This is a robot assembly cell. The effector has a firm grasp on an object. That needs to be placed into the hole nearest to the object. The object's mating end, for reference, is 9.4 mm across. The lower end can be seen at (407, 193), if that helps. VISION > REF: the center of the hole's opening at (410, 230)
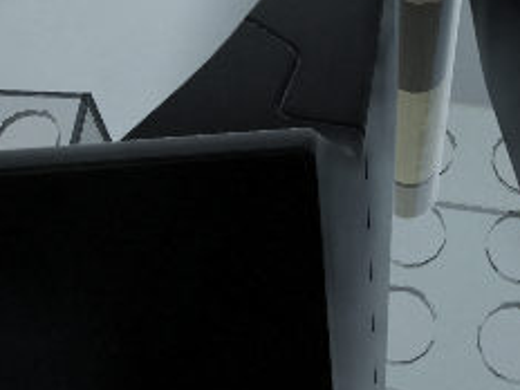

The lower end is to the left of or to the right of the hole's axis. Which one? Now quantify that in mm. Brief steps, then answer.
Lower end at (407, 193), hole at (410, 230)
Gap along the axis ≈ 11.2 mm
Pushed straight in, it lands at (407, 220)
Its miss has a component of 3.9 px to the left
Scale that way ≈ 5.88 px/mm
Offset = 3.9 / 5.88 = 0.7 mm
=> 0.7 mm left
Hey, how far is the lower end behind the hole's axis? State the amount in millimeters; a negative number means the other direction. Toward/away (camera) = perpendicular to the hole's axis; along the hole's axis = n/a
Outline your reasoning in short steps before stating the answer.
Lower end at (407, 193), hole at (410, 230)
Gap along the axis ≈ 11.2 mm
Pushed straight in, it lands at (407, 220)
Its miss has a component of 9.6 px away from the viewer
Scale that way ≈ 5.72 px/mm
Offset = 9.6 / 5.72 = 1.7 mm
=> 1.7
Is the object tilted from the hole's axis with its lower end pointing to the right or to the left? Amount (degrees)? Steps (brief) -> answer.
Lower end at (407, 193)
50 mm back along its center line: (418, 27)
If it were straight, that would be at (412, 29)
The difference has a component of 6.0 px to the right
At about 8.08 px/mm, that's 6.0 / 8.08 = 0.7 mm
Its top leans asin(0.7 / 50) = 1° that way, so its lower end points to the left
=> 1° left
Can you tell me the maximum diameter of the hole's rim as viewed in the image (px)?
69
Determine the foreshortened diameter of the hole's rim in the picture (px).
66
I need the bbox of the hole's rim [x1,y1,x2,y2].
[376, 197, 445, 264]
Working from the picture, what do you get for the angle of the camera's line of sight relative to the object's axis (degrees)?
23
